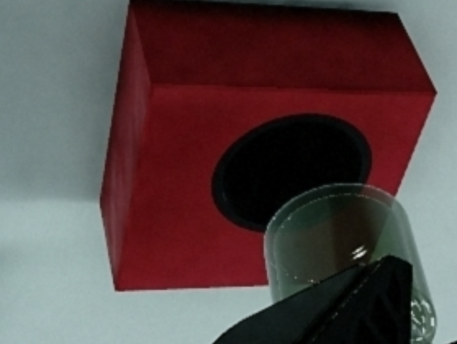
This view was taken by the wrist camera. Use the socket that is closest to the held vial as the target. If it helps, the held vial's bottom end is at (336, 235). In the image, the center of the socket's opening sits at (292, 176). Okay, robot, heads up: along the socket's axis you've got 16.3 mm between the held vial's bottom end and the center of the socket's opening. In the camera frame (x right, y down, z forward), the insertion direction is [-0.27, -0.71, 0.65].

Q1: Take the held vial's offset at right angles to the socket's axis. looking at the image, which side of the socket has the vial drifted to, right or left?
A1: right

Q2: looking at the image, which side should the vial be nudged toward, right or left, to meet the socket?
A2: left

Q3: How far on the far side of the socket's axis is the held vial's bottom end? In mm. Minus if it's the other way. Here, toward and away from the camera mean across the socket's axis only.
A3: -2.5

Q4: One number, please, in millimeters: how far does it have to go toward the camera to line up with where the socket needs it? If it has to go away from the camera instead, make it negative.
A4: -2.5 mm

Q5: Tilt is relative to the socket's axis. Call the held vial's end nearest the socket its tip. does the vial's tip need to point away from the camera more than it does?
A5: no

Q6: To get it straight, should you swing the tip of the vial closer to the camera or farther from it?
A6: closer

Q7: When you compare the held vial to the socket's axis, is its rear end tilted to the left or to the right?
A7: left

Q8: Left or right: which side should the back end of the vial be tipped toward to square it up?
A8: Right

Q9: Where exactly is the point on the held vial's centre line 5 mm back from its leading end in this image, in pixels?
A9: (342, 260)

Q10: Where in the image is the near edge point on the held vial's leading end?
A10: (319, 184)

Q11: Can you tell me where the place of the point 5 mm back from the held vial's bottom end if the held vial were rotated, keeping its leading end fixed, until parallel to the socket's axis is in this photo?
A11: (345, 260)

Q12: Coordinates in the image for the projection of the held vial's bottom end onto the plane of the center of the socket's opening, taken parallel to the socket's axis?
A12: (309, 158)

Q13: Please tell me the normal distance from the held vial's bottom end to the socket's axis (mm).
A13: 4.1

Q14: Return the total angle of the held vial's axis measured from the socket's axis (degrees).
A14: 6.6
